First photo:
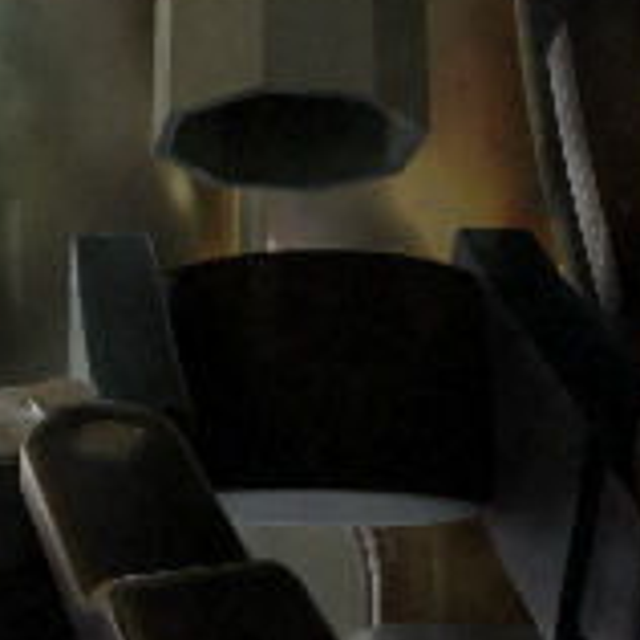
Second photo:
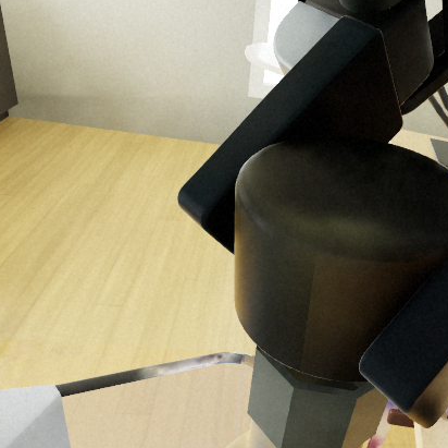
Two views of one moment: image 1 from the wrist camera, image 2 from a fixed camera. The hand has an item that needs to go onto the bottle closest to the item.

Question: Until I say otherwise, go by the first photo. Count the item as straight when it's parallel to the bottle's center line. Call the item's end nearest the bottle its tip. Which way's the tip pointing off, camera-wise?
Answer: Toward the camera.
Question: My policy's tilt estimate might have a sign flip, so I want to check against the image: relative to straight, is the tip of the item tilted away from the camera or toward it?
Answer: The tip is tilted toward the camera.
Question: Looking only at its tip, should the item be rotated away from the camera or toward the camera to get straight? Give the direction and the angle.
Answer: Away from the camera, 6°
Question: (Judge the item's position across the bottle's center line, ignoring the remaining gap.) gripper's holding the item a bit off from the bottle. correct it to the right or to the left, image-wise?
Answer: to the left
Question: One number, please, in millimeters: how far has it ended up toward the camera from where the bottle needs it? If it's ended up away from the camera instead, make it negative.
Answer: -4.4 mm
